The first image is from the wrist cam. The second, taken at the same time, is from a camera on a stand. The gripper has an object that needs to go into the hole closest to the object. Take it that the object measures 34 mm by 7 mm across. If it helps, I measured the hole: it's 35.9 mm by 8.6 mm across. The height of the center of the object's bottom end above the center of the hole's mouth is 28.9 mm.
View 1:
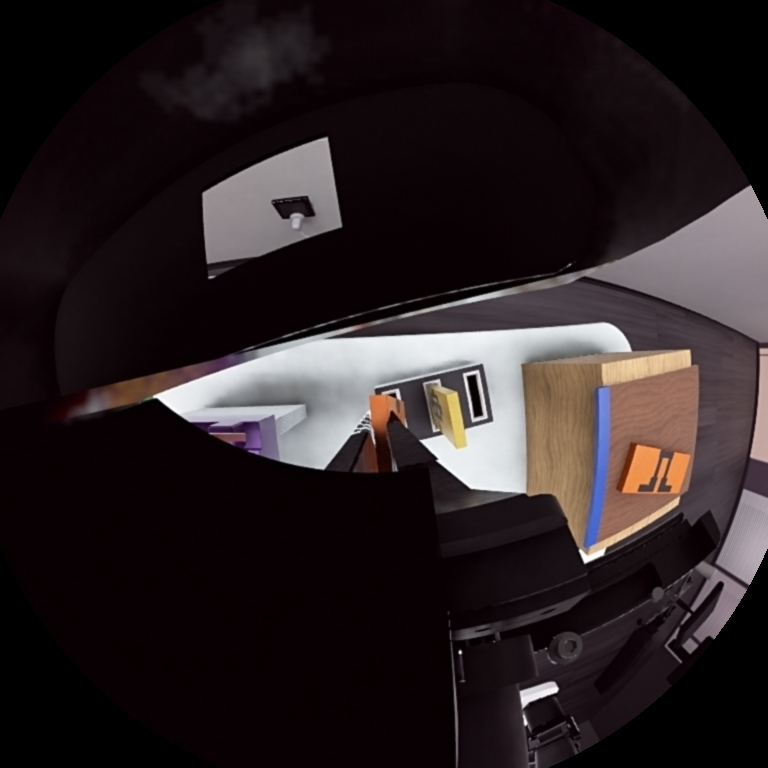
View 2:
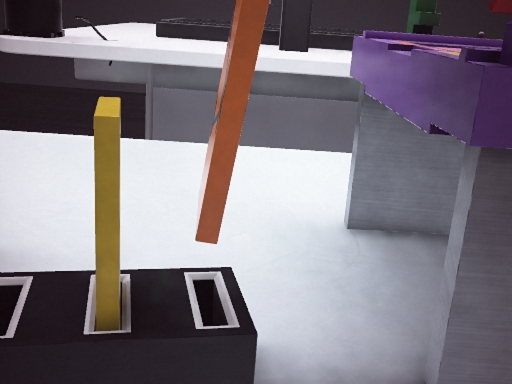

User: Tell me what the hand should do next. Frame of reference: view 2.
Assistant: Tilt the object's rear end 8° left and 9° away from the camera, pivoting on its leading end. Twist it 7° counterclockwise, as seen from its rear end. Shift the object 2.2 mm right and 2.4 mm towards the camera. Then slide it straight in.
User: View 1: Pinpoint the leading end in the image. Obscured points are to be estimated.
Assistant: x=400, y=425
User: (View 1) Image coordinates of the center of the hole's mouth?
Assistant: x=395, y=415
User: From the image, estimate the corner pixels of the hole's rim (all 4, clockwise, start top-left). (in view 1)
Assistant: x=384, y=394, x=397, y=391, x=406, y=436, x=394, y=439
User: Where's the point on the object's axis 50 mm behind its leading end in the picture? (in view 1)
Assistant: x=393, y=430
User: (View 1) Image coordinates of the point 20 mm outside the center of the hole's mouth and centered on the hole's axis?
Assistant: x=396, y=420
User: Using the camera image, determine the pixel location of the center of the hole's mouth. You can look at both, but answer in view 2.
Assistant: x=209, y=297
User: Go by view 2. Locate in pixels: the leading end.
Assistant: x=207, y=217
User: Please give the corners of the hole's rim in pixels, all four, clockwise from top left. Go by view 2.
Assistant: x=189, y=274, x=216, y=273, x=233, y=324, x=200, y=325
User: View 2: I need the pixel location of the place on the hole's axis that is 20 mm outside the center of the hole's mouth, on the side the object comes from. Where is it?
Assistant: x=212, y=244
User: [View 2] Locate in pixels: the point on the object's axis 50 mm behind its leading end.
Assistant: x=235, y=74
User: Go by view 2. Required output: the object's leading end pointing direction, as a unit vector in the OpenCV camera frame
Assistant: [-0.21, 0.88, 0.43]
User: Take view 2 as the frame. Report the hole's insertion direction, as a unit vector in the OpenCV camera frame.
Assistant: [-0.07, 0.95, 0.29]
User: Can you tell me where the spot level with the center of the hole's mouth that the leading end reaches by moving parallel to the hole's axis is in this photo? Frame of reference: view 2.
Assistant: x=203, y=294
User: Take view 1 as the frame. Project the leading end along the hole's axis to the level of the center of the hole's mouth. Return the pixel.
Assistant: x=398, y=418
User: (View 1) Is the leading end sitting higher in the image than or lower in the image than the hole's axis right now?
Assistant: Lower
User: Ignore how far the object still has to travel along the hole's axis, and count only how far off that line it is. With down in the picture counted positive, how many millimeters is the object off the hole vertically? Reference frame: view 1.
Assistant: 2.2 mm
